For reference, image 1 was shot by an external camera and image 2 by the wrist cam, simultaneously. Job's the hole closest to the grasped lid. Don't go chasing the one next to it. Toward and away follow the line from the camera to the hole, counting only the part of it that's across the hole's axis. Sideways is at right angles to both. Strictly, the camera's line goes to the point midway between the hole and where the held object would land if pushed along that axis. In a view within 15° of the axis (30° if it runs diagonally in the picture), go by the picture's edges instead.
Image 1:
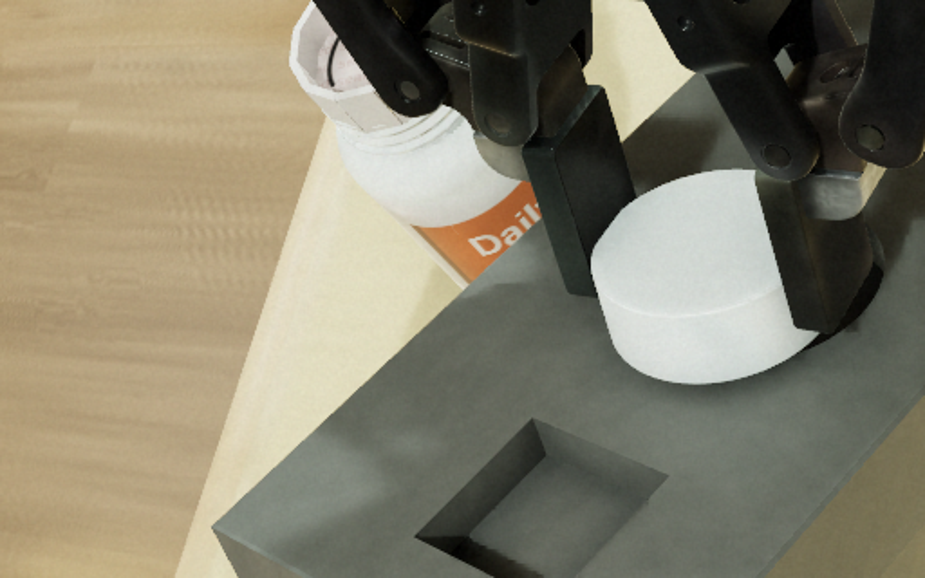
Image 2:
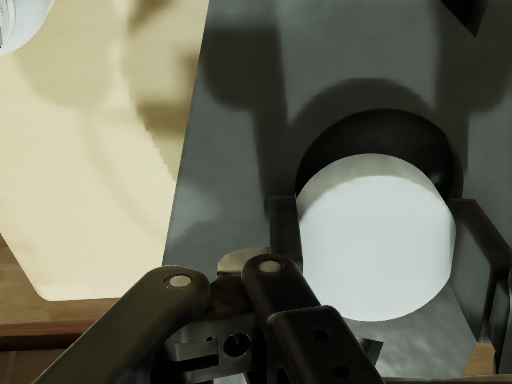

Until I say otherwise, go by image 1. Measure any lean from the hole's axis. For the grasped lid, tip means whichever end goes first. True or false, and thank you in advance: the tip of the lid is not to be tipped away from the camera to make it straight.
False

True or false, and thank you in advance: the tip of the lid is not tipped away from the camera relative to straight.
True

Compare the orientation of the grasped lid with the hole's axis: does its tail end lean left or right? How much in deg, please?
0°

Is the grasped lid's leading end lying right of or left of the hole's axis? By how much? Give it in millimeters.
8.4 mm left

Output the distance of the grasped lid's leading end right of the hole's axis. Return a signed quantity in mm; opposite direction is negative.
-8.4

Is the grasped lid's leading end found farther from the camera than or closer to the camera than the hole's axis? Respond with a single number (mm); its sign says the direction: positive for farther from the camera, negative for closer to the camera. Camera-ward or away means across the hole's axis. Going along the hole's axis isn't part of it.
-7.1
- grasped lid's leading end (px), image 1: [722, 306]
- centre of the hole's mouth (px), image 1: [760, 279]
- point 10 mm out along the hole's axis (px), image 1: [750, 239]
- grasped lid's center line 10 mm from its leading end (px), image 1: [711, 266]
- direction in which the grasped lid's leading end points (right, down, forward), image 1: [0.28, 0.76, 0.58]
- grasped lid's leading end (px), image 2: [366, 225]
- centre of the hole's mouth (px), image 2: [378, 189]
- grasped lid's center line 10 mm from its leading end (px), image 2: [371, 240]
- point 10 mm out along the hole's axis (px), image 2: [384, 204]
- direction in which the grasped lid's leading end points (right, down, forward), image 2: [0.04, -0.36, 0.93]
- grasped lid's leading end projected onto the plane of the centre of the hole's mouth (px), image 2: [365, 223]
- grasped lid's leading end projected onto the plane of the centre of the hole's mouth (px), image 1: [724, 313]

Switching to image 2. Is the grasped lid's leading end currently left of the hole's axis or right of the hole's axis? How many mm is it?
6.7 mm left

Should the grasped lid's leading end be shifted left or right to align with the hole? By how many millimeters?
6.7 mm right

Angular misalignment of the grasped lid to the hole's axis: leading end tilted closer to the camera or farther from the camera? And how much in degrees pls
2° farther

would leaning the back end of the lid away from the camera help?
yes
